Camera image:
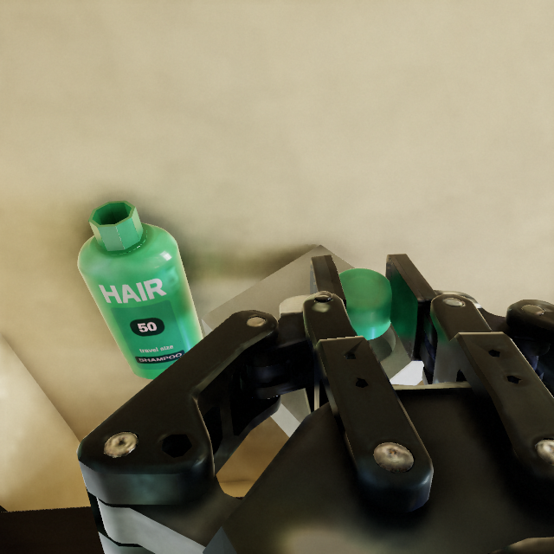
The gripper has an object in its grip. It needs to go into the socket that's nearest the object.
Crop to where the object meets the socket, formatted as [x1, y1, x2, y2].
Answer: [310, 260, 440, 390]
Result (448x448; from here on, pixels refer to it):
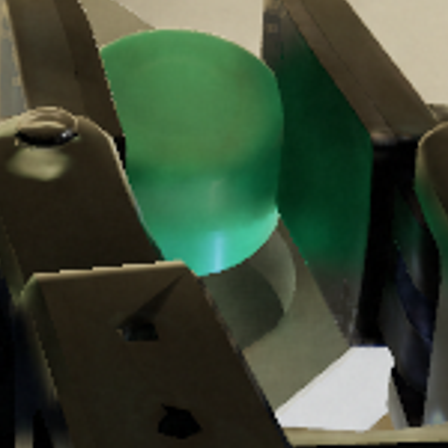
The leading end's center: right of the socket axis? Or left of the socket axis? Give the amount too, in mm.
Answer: Left, 2 mm
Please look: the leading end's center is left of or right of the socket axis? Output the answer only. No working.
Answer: Left
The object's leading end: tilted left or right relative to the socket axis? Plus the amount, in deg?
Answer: 0°
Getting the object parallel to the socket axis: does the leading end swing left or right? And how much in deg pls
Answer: 0°
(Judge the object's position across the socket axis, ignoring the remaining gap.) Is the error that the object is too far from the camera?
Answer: Yes
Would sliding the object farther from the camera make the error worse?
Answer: Yes
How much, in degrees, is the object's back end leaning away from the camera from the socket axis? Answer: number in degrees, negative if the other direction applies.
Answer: 1
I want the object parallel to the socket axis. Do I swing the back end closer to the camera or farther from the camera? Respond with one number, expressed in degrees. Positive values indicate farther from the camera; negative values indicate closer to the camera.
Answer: -1
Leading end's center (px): (168, 195)
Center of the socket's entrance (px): (181, 268)
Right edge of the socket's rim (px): (295, 279)
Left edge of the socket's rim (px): (70, 257)
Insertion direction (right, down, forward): [0.07, 0.72, 0.69]
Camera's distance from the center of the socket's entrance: 17.9 cm
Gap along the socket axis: 7 mm
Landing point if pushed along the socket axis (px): (165, 236)
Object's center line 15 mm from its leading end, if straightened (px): (175, 98)
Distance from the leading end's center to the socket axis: 5 mm
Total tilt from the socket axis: 1°
